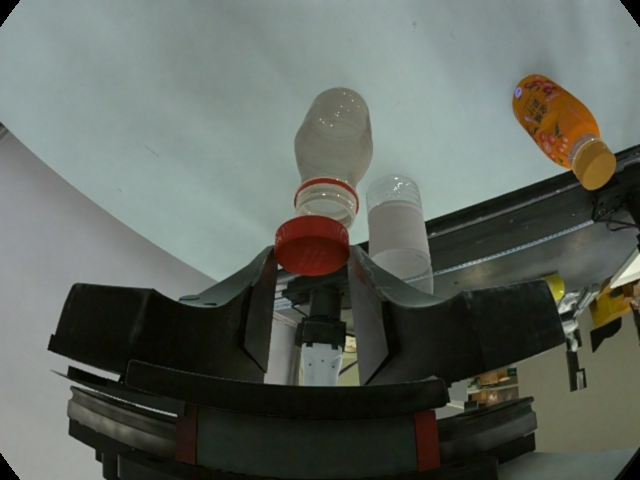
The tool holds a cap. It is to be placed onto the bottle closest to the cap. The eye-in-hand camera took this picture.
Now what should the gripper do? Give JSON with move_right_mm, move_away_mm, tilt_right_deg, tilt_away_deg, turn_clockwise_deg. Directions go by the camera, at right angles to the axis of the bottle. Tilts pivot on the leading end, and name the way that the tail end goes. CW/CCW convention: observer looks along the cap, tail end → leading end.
{"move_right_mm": 5.7, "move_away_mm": 3.1, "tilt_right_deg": -7, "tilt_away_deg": 1, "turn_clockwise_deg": 0}

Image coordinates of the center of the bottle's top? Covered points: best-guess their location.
[324, 219]

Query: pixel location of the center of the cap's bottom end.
[312, 239]

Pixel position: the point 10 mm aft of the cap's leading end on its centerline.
[312, 255]

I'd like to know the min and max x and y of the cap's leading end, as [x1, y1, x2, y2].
[275, 214, 349, 259]

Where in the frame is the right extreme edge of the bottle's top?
[353, 223]

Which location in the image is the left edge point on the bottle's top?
[295, 216]

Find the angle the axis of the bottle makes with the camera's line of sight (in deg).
50

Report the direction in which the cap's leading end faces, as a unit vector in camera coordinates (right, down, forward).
[-0.03, -0.81, 0.59]

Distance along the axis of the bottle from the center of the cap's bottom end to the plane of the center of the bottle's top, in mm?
17.5 mm

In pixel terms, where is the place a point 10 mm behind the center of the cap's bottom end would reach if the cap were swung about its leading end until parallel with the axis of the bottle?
[309, 255]

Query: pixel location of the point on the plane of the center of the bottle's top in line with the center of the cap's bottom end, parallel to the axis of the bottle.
[315, 215]

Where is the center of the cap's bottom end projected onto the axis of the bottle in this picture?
[322, 244]
